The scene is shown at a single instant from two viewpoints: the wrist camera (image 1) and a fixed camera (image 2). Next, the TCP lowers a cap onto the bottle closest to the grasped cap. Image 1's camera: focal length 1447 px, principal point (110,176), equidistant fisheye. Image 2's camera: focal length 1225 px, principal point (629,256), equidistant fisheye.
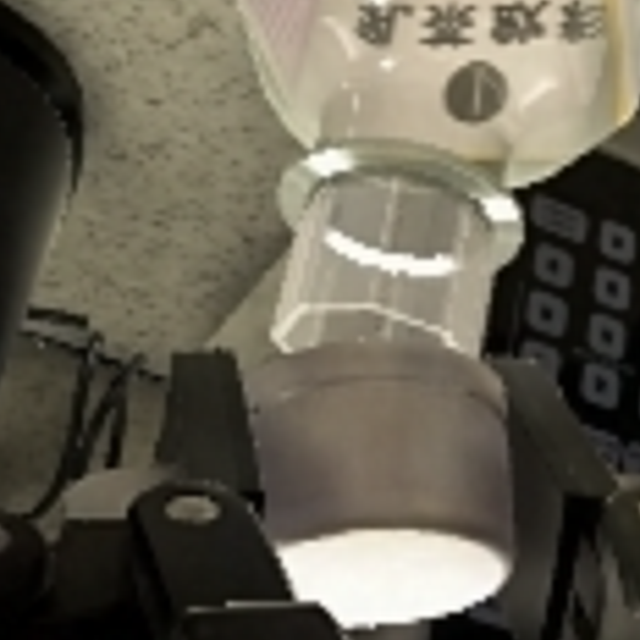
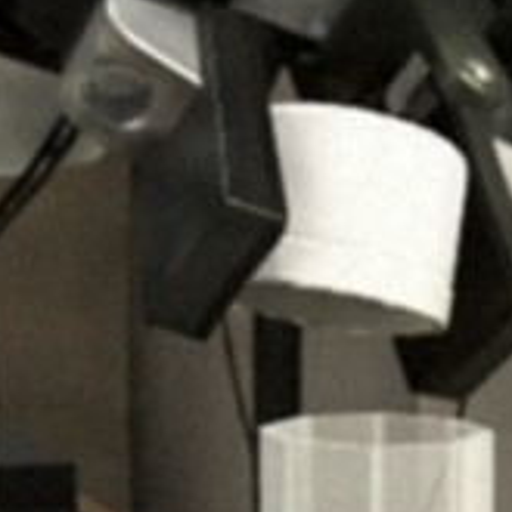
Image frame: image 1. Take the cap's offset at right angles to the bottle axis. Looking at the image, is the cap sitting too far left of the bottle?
No
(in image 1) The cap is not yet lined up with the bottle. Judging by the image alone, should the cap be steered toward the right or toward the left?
Toward the left
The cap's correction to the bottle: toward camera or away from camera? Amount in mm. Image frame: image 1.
Away from camera, 13 mm.
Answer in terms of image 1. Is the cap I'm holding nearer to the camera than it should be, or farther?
It's nearer than it should be.
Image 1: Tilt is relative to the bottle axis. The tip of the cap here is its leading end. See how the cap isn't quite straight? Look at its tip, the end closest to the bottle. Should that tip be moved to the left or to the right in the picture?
Right
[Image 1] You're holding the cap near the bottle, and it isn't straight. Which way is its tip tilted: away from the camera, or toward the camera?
away
